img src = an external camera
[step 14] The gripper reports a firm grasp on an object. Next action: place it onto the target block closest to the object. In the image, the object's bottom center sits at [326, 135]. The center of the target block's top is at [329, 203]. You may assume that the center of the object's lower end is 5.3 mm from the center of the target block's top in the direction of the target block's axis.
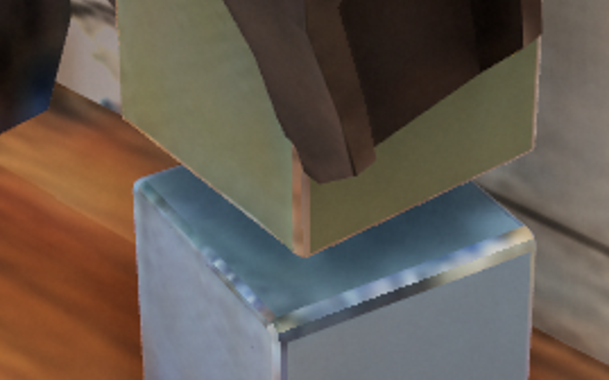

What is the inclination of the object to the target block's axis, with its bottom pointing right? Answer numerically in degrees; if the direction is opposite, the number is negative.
0

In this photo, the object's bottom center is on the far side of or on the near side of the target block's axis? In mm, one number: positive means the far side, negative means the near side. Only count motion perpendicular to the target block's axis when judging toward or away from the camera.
4

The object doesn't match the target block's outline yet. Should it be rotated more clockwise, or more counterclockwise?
It should be rotated more clockwise.

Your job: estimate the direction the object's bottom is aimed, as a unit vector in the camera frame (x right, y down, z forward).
[0.04, 0.83, 0.55]

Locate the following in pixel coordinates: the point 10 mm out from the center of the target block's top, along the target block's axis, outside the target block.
[329, 118]

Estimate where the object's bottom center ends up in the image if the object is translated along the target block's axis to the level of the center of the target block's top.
[326, 179]
